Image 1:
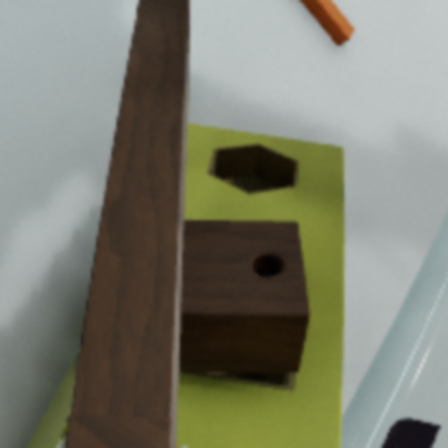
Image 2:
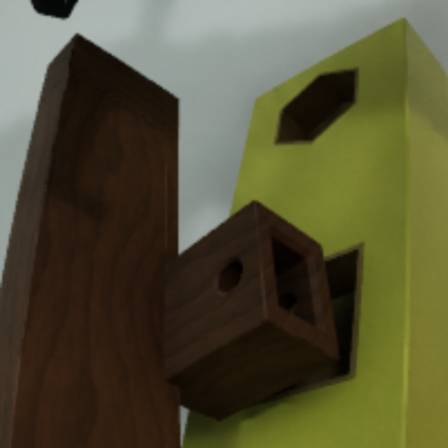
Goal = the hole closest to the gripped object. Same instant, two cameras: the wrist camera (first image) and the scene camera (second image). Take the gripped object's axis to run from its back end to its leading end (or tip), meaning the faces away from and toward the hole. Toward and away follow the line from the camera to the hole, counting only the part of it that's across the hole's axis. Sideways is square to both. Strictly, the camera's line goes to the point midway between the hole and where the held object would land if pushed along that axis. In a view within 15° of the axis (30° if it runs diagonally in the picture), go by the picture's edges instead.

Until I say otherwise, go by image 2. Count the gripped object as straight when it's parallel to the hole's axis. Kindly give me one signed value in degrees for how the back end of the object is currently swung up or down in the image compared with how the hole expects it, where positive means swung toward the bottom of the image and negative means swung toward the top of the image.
+7°

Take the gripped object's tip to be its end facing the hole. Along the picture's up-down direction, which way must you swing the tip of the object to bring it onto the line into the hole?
Downward

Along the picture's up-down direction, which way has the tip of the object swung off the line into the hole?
Upward

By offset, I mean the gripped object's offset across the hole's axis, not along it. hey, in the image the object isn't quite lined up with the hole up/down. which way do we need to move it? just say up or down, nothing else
up

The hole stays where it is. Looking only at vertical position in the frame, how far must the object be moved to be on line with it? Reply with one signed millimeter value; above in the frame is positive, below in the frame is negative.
+2.6 mm

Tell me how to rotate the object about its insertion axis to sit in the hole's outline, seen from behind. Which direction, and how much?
Clockwise, 9 degrees

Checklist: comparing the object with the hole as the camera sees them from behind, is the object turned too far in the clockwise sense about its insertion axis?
No

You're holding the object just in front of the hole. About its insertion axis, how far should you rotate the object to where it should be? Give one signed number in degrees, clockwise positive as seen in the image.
+9°

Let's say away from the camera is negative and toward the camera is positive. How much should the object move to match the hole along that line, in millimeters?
-3.9 mm

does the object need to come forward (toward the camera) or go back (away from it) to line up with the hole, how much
back, 3.9 mm

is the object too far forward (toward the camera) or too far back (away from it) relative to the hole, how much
too far forward, 3.9 mm
